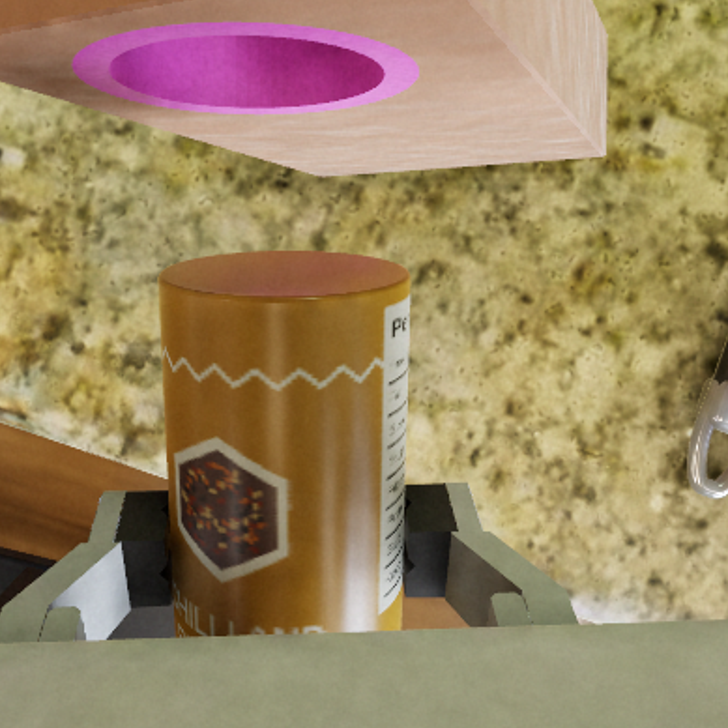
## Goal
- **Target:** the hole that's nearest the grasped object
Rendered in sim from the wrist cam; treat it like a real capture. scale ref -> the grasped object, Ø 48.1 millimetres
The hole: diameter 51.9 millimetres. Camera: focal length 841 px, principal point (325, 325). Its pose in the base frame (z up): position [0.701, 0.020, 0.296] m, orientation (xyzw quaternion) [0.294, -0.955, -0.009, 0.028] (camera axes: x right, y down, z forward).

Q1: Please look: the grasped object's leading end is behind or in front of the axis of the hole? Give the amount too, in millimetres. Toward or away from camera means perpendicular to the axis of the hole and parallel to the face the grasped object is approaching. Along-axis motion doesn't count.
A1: In front, 0.8 mm
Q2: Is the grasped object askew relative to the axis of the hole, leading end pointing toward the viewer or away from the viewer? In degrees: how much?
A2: Toward, 13°
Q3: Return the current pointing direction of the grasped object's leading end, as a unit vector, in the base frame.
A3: [0.56, -0.80, 0.22]
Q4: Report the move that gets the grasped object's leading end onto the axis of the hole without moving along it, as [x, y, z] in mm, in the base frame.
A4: [5.6, 3.8, -0.7]
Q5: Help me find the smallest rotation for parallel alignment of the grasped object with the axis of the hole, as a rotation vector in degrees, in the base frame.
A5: [10, 7, 0]
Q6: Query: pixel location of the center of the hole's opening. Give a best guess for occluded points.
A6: (248, 77)
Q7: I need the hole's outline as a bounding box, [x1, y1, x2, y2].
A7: [109, 35, 384, 107]
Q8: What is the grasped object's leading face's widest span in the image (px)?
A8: 252 px
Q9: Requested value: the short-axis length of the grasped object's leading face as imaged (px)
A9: 48 px
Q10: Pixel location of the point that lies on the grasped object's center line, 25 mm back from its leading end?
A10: (286, 393)
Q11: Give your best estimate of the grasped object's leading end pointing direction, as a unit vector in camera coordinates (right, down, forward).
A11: [0.00, -0.97, -0.25]
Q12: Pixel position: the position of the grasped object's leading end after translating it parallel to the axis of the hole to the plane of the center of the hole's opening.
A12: (284, 76)
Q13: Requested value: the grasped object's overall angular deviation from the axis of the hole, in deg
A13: 13°
